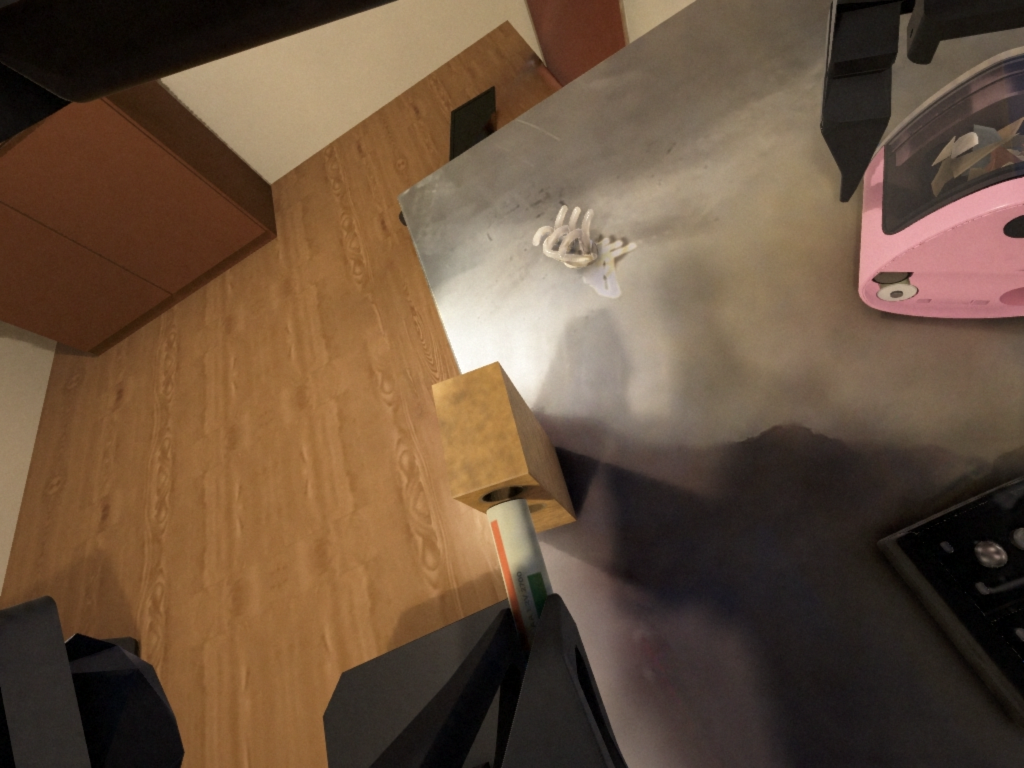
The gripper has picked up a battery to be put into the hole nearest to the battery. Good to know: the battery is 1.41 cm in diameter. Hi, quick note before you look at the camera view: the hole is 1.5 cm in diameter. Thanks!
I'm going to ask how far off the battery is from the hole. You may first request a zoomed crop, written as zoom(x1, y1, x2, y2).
zoom(370, 440, 600, 670)
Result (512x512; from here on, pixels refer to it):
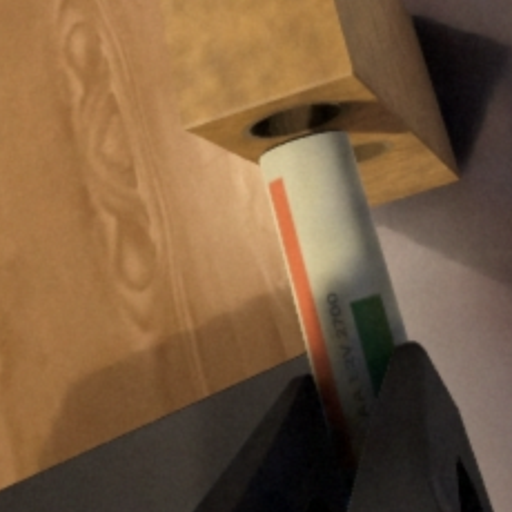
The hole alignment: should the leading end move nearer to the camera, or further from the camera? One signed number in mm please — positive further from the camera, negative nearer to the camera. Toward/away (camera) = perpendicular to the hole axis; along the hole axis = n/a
3.7
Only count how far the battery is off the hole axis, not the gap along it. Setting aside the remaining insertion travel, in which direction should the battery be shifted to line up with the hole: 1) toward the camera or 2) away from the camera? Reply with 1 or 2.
2
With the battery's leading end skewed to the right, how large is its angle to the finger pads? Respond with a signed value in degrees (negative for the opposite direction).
0
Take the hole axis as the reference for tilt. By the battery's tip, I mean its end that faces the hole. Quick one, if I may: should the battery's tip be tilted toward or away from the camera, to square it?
Away
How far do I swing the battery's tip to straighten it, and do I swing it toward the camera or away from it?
3°, away from the camera
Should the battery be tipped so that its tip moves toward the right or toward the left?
Its tip should move toward the right.
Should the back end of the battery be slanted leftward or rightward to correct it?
It should be slanted leftward.
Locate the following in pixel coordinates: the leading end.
[302, 142]
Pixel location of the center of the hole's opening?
[296, 120]
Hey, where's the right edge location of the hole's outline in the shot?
[341, 109]
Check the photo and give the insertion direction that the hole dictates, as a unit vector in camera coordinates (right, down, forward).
[-0.24, -0.85, 0.47]
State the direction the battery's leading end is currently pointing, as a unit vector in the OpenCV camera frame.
[-0.27, -0.86, 0.43]
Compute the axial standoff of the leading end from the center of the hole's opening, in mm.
4.4
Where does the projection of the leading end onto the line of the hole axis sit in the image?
[302, 148]
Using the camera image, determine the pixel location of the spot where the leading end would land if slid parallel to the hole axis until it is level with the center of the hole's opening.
[296, 114]
